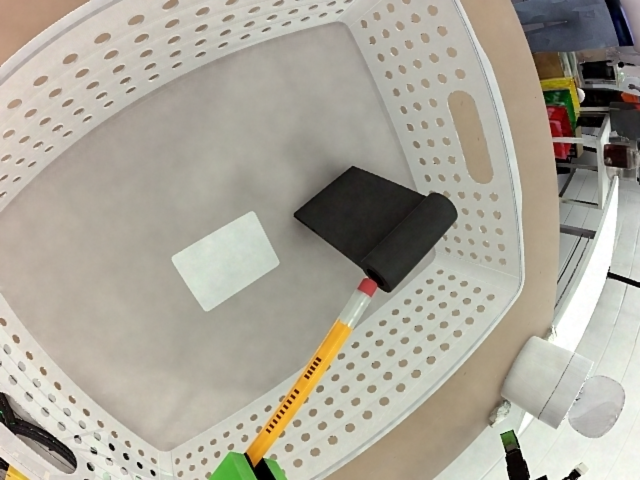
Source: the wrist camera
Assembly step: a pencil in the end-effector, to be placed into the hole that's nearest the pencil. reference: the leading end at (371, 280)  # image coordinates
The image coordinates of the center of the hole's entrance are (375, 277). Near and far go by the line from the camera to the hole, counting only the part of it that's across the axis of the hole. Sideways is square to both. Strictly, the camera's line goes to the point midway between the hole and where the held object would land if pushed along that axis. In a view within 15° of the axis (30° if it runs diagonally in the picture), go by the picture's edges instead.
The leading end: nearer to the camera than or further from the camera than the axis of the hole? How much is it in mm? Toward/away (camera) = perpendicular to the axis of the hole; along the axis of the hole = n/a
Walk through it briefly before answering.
Leading end at (371, 280), hole at (375, 277)
Gap along the axis ≈ 3.3 mm
Pushed straight in, it lands at (377, 275)
Its miss has a component of 3.3 px nearer to the camera
Scale that way ≈ 0.67 px/mm
Offset = 3.3 / 0.67 = 4.9 mm
Final answer: 4.9 mm nearer

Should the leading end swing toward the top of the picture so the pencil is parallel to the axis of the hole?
No

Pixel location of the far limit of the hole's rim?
(373, 279)

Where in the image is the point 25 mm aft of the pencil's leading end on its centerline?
(337, 335)

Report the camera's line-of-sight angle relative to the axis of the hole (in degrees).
75

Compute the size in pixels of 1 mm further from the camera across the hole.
0.6

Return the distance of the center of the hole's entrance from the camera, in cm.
11.8 cm

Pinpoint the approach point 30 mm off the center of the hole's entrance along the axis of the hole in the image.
(321, 328)

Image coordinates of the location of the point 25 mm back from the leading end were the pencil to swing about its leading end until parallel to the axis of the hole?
(324, 325)

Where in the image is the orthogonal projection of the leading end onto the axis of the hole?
(369, 283)

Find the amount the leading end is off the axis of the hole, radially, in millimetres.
4.9

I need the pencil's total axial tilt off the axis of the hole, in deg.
15
